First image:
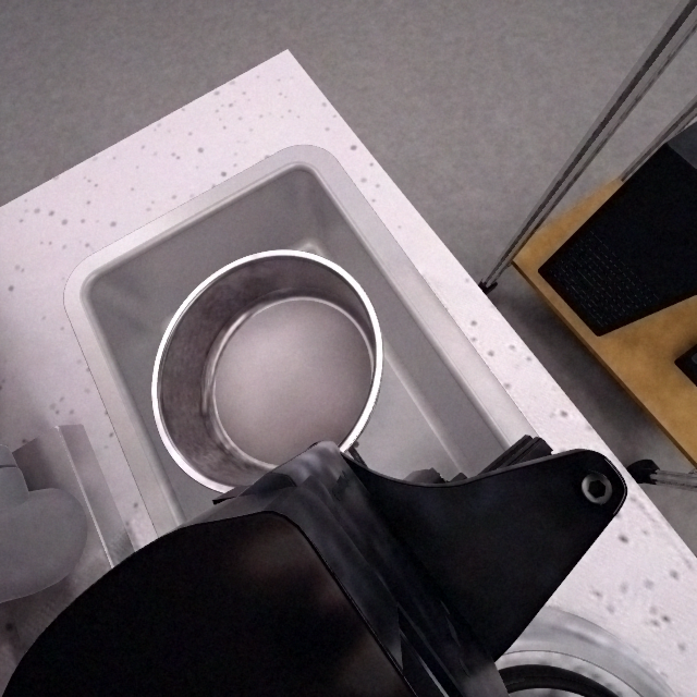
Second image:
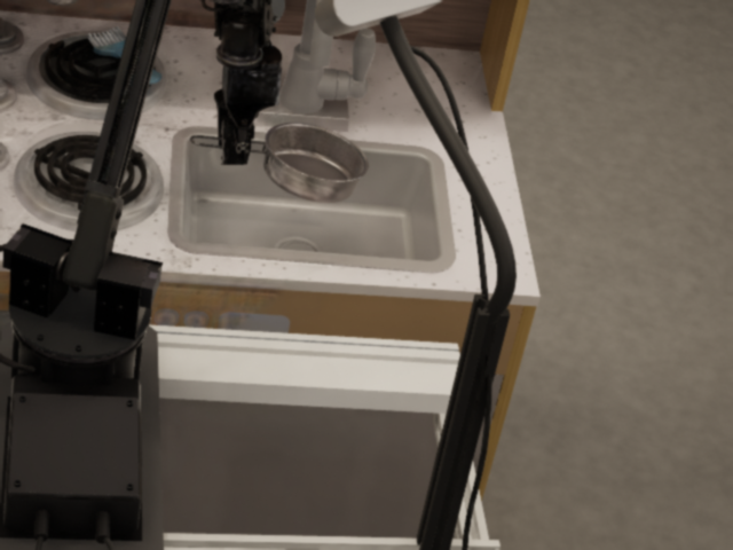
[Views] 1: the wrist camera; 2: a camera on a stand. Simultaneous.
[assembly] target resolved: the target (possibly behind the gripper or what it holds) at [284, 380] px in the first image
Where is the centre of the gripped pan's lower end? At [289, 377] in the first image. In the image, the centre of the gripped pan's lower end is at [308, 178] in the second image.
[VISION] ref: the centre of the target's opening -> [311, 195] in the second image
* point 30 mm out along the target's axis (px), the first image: [268, 371]
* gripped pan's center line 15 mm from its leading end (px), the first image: [275, 369]
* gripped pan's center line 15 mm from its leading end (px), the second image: [312, 164]
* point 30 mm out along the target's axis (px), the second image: [315, 170]
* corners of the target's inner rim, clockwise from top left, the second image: [185, 132], [430, 154], [443, 262], [181, 240]
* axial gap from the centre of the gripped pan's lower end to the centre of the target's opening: 25.1 mm
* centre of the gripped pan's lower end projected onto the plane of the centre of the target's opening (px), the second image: [304, 199]
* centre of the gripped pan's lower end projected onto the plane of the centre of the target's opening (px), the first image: [300, 384]
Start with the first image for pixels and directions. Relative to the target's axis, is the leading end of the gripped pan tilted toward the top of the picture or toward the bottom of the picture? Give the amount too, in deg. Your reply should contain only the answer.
down, 4°
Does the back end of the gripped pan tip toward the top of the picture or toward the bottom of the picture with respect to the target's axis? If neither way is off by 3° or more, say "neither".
up
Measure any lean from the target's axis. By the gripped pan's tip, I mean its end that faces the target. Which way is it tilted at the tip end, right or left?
right
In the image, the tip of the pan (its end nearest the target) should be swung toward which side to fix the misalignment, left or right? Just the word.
left
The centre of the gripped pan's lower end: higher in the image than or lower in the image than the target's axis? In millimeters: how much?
lower, 2.2 mm
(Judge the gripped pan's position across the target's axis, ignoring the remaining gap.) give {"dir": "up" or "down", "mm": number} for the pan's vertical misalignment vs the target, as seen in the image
{"dir": "down", "mm": 2.2}
